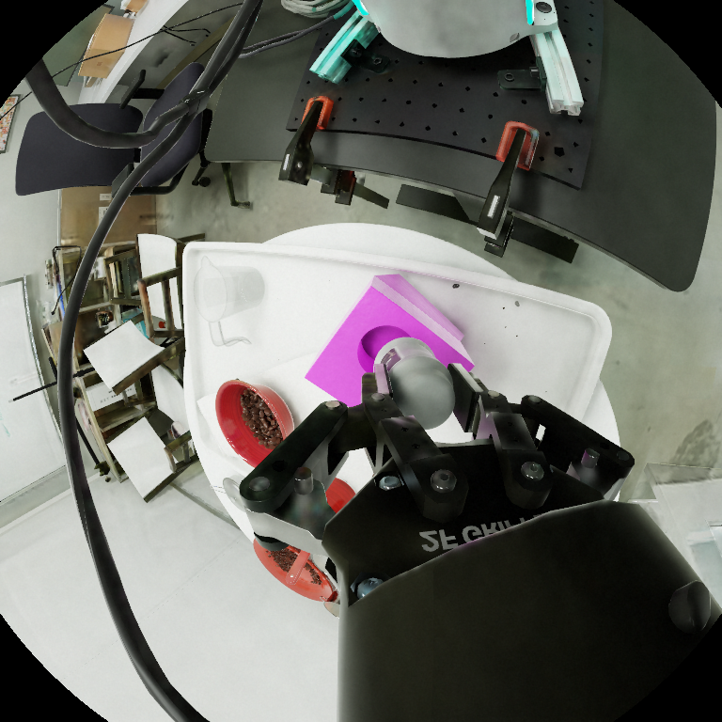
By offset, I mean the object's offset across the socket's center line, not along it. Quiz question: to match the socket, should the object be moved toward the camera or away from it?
Away from it

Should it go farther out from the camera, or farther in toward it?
Farther out from the camera, 2.6 mm.

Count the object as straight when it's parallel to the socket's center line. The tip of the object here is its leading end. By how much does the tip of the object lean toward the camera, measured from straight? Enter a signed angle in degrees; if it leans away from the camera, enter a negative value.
-11°

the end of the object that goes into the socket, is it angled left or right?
left

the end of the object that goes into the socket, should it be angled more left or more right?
right

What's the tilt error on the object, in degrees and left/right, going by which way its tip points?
7° left

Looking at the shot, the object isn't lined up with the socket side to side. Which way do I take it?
Left

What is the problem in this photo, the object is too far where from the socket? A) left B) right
B
